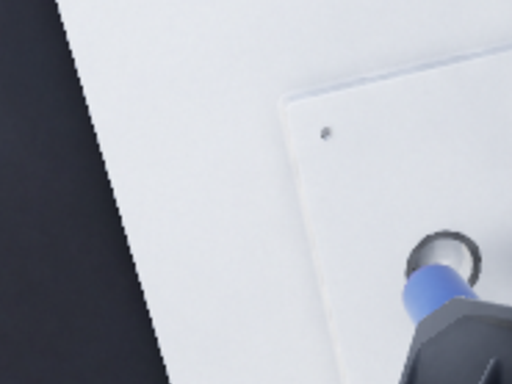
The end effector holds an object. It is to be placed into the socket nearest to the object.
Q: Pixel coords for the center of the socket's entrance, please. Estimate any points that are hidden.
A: [443, 268]
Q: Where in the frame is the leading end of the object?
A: [433, 294]
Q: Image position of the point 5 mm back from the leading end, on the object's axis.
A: [439, 302]
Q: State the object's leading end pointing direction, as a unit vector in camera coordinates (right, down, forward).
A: [-0.17, -0.23, 0.96]
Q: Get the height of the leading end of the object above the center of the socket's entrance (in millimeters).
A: 27 mm
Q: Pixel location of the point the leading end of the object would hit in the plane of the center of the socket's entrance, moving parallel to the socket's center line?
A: [406, 256]
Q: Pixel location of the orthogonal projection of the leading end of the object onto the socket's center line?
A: [475, 307]
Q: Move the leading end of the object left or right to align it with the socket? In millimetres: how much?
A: right, 11 mm
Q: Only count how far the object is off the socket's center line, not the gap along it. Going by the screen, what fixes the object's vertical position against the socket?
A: Bring it lower
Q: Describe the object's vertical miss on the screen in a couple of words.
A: Too far up
